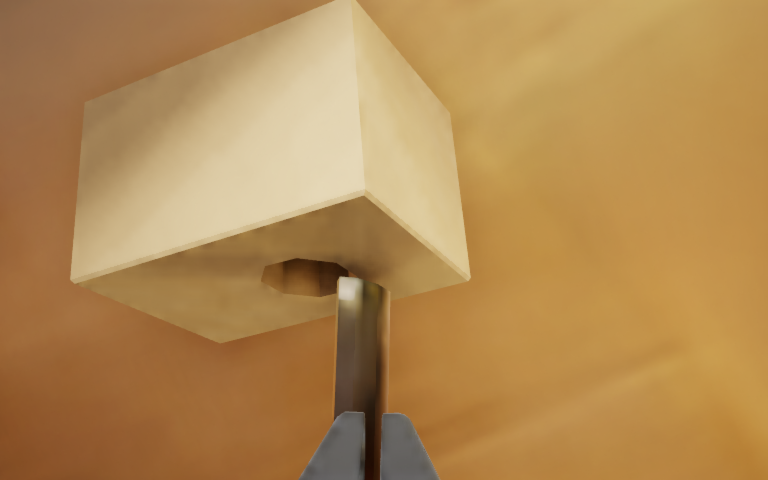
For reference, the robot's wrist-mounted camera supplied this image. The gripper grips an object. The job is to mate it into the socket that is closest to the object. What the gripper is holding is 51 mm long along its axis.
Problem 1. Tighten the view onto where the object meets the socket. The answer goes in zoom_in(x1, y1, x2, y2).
zoom_in(210, 110, 580, 480)
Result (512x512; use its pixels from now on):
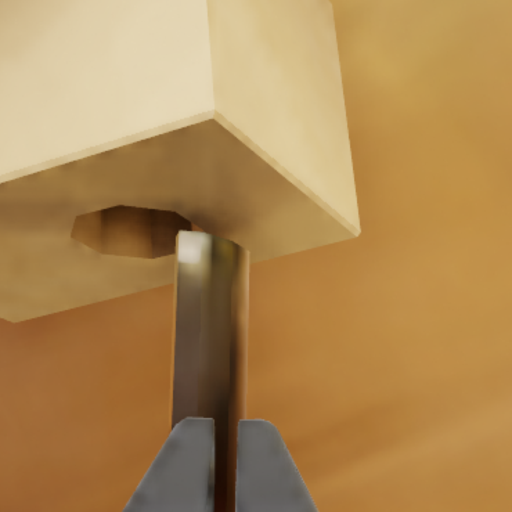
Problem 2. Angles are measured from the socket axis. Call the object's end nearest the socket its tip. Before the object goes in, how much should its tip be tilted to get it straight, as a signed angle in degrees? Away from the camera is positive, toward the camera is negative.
+6.6°
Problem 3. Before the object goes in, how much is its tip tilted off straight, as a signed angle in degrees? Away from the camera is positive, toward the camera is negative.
-6.6°
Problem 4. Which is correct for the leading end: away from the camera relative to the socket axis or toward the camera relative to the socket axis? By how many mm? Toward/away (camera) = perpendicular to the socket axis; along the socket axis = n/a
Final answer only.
2.1 mm toward
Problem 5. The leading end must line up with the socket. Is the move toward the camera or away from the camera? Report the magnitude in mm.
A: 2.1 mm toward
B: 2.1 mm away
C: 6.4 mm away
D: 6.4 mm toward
B
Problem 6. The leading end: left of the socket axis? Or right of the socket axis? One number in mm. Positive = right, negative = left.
7.7
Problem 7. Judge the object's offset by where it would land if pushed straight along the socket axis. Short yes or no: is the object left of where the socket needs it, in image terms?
No
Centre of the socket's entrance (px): (137,233)
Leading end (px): (213,238)
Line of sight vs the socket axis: 67.4 degrees
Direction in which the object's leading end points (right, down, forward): [0.02, -0.95, 0.32]
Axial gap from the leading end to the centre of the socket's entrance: 1.9 mm
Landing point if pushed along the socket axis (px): (211,221)
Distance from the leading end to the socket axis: 8.0 mm
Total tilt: 8.4 degrees
